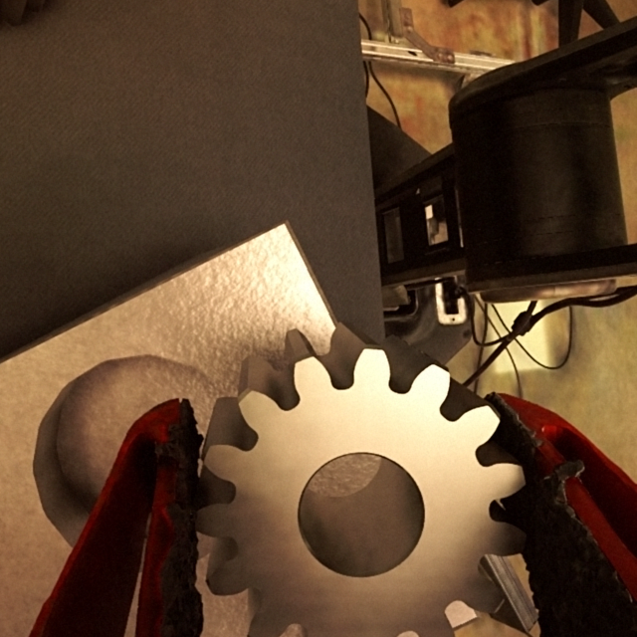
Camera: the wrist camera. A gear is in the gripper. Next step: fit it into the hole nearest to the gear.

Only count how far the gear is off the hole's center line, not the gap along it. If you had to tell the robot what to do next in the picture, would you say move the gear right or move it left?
I'd say move it left.
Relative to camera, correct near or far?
Far
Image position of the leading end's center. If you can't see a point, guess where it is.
(335, 450)
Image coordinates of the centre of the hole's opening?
(143, 464)
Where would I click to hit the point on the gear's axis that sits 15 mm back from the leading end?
(349, 484)
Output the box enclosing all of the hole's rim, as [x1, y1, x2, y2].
[34, 355, 253, 573]
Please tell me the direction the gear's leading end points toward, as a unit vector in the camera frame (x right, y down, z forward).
[0.00, -0.04, 1.00]
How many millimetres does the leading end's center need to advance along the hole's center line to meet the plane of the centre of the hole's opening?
25 mm
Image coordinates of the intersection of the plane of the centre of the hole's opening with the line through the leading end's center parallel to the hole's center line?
(320, 410)
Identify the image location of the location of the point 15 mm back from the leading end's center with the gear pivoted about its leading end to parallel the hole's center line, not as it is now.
(348, 484)
